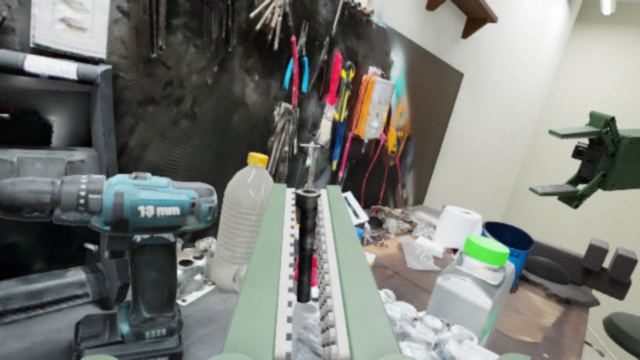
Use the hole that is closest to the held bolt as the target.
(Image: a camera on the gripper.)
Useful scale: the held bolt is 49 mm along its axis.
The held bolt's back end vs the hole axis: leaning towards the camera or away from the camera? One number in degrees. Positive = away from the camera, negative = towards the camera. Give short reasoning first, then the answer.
If it were straight, the held bolt would be seen about 59° from end-on
It's seen about 47° from end-on
Its back end leans 59 - 47 = 12° towards the camera, so its lower end points away from the camera
Answer: -12
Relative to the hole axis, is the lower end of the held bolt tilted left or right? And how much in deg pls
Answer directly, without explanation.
Right, 8°
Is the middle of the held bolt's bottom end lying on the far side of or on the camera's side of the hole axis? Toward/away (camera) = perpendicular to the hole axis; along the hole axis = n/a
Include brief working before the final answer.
Lower end at (303, 301), hole at (308, 307)
Gap along the axis ≈ 1.1 mm
Pushed straight in, it lands at (302, 303)
Its miss has a component of 2.2 px away from the camera
Scale that way ≈ 1.41 px/mm
Offset = 2.2 / 1.41 = 1.6 mm
Answer: Far side
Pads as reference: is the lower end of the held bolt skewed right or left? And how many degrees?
0°
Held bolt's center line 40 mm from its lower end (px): (307, 214)
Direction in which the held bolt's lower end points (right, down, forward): [-0.06, 0.91, 0.42]
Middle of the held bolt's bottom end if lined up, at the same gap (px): (309, 305)
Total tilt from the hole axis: 15°
